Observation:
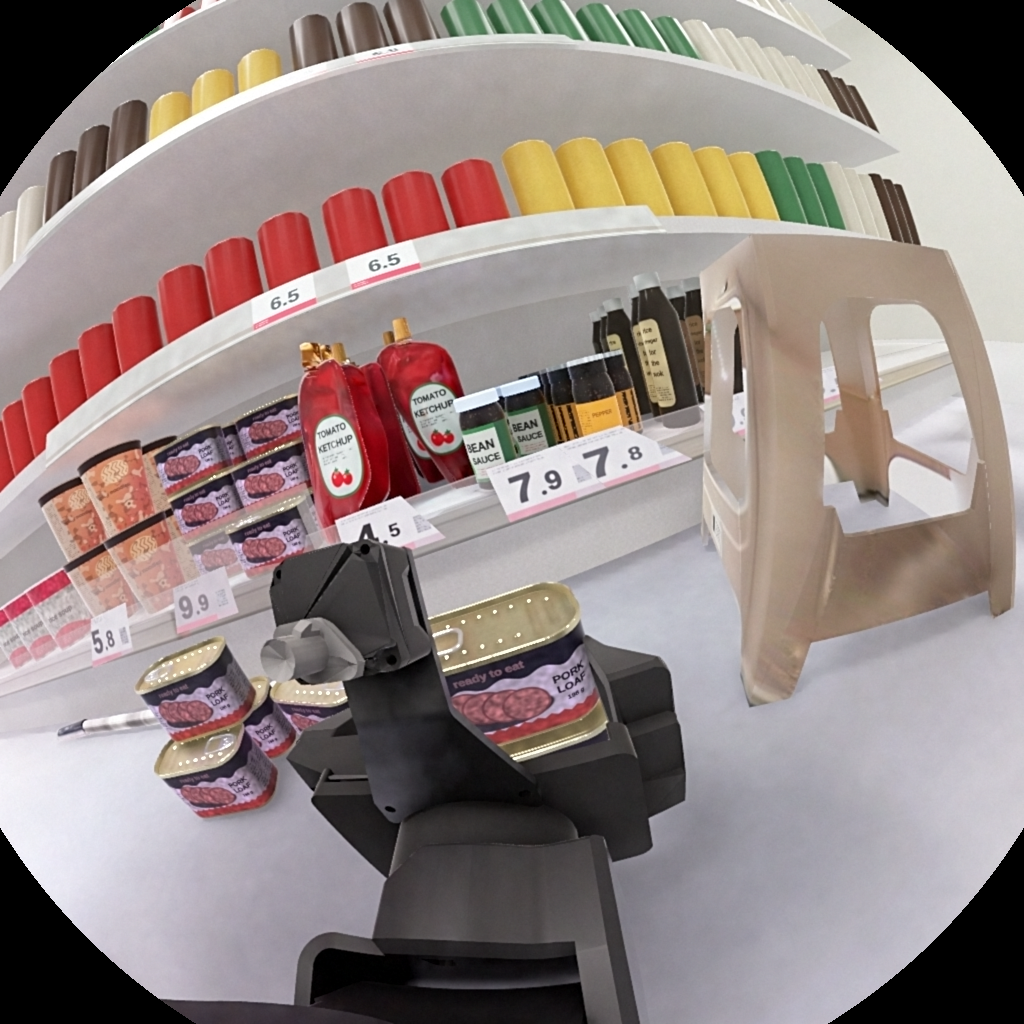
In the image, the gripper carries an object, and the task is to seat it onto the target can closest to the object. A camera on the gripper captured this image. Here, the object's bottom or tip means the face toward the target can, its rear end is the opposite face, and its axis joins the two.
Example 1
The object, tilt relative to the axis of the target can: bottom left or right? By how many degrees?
Right, 1 degree
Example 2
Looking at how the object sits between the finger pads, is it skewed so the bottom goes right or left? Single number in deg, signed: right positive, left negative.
1
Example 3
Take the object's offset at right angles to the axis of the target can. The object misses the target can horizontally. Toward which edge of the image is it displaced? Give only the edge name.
left
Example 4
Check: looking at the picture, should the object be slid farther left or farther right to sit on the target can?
Farther right
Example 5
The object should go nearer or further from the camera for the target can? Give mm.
Nearer, 6.1 mm.
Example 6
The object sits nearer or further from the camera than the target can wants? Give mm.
Further, 6.1 mm.
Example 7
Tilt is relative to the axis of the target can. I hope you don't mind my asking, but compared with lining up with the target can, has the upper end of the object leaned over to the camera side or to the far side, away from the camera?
Far side
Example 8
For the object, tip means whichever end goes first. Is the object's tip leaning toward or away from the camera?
It's leaning toward the camera.
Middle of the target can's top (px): (523, 717)
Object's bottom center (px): (514, 709)
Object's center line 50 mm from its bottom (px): (485, 641)
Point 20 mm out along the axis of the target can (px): (512, 692)
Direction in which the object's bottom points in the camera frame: [0.30, 0.92, 0.26]
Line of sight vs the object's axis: 49 degrees
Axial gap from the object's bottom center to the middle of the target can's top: 1.9 mm
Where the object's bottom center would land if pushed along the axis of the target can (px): (515, 712)
